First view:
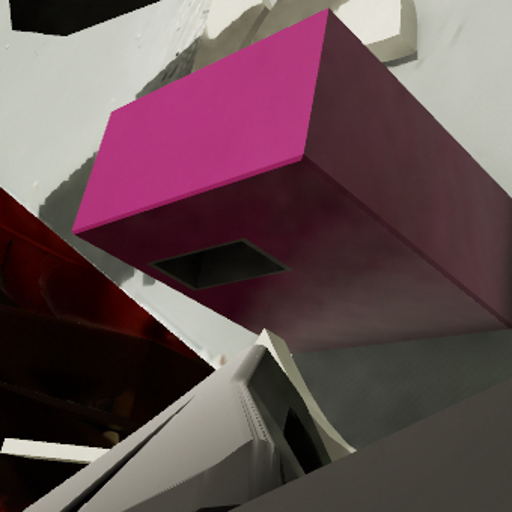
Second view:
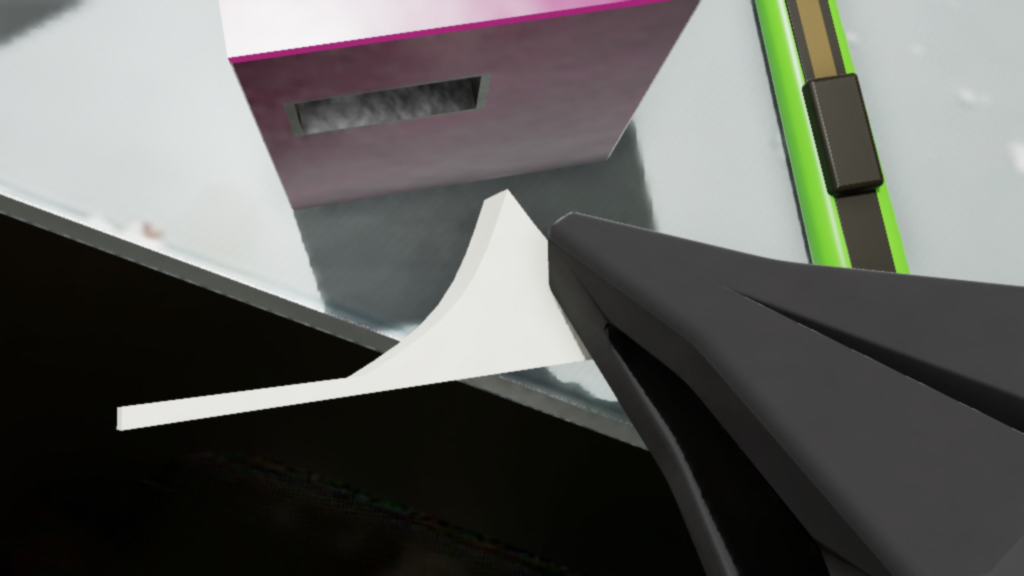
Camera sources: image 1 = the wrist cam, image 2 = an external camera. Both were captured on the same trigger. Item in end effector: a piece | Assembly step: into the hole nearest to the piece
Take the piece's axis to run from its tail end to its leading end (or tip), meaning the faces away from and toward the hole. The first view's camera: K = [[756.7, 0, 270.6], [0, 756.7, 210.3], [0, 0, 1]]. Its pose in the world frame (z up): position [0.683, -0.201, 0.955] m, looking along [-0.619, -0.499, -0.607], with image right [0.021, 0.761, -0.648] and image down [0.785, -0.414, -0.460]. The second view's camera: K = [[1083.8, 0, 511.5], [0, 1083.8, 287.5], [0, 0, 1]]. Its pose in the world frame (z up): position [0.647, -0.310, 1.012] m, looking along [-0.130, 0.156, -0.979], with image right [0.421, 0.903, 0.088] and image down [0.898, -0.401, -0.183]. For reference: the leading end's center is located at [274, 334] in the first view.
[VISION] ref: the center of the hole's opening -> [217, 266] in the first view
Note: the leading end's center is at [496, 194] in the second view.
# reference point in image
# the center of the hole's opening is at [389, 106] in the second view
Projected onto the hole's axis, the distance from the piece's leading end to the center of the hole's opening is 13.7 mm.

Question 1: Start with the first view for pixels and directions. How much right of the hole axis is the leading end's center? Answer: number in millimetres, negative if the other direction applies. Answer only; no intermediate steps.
13.6
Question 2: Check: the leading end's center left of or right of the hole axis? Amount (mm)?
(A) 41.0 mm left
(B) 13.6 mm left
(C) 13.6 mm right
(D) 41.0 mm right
C
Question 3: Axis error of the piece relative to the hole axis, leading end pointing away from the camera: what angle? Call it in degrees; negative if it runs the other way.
-6
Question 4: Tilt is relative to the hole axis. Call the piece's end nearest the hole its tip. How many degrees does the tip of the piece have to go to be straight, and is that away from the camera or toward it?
6°, away from the camera
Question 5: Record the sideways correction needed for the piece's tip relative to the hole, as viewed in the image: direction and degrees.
Right, 3°
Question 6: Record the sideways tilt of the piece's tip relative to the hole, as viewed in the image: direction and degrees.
Left, 3°
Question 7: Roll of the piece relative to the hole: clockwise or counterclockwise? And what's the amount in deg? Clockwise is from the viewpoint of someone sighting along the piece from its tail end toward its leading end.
Clockwise, 17 deg
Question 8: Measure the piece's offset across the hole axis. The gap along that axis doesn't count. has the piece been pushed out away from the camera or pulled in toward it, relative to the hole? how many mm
pulled in toward the camera, 5.6 mm
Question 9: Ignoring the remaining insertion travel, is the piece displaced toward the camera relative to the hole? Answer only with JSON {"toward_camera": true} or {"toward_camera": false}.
{"toward_camera": true}
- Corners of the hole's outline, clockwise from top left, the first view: [152, 263], [241, 241], [285, 269], [196, 288]
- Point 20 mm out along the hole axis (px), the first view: [196, 360]
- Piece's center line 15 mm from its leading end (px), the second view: [510, 294]
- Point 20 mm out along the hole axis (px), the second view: [413, 240]
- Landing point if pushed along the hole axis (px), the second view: [479, 107]
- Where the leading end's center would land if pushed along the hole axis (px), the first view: [286, 268]
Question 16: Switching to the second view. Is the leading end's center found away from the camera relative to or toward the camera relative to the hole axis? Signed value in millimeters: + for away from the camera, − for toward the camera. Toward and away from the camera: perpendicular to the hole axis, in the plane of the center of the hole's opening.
7.2
